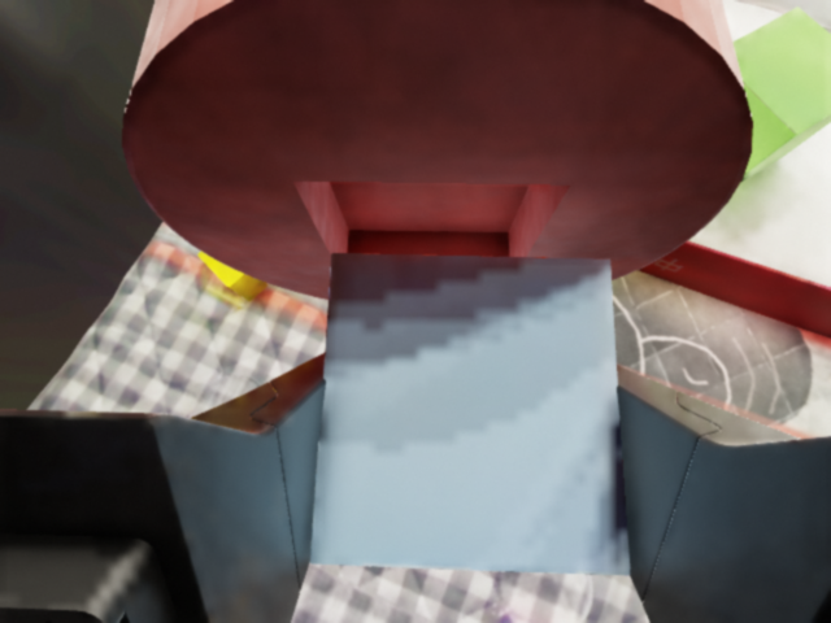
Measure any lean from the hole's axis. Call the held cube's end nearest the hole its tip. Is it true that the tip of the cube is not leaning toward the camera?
No
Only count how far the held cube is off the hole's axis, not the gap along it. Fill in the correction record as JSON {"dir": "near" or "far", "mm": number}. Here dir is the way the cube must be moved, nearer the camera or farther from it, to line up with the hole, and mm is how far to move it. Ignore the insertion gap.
{"dir": "near", "mm": 3}
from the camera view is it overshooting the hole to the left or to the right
to the right
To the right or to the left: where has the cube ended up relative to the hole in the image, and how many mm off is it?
To the right, 8 mm
